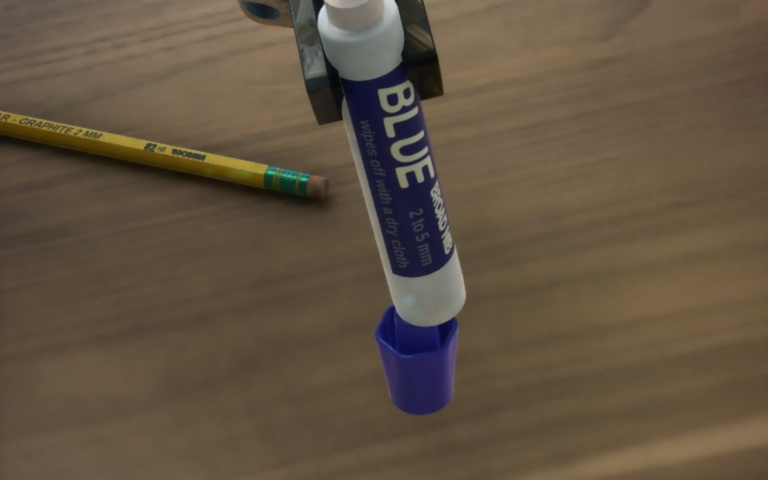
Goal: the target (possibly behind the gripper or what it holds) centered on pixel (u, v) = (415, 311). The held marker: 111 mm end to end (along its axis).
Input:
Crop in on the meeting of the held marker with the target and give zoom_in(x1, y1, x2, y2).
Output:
zoom_in(350, 200, 510, 360)
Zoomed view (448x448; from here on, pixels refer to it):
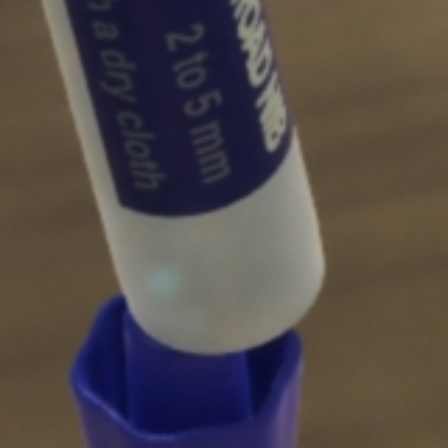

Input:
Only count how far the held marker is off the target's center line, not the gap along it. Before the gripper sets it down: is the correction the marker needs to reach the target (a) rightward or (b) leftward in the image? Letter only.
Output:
b

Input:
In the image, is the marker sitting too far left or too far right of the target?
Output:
Right

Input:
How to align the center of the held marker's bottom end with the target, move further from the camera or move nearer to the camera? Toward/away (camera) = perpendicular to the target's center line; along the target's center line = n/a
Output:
Nearer

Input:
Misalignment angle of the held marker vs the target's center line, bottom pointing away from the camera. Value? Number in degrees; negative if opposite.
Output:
0.9

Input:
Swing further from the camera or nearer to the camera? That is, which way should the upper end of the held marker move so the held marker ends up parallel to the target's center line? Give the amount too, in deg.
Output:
Further, 0.9°

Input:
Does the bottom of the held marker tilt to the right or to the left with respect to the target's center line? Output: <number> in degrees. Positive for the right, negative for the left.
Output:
7.1

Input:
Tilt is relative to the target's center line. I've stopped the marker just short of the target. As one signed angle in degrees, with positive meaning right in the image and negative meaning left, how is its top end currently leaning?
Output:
-7.1°

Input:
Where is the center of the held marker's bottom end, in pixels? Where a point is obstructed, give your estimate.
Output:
[225, 279]

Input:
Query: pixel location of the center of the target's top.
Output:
[182, 312]

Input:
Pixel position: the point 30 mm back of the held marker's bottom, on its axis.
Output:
[162, 35]

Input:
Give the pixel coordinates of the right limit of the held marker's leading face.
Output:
[325, 263]

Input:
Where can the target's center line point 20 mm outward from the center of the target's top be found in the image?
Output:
[169, 145]

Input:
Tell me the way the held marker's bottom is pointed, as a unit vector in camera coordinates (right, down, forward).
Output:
[0.18, 0.68, 0.71]

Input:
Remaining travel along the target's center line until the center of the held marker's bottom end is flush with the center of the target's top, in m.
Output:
0.0022 m

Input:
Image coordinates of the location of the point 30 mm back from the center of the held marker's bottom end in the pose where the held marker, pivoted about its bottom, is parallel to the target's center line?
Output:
[207, 25]

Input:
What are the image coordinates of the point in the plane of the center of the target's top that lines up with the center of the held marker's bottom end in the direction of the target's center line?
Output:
[226, 297]
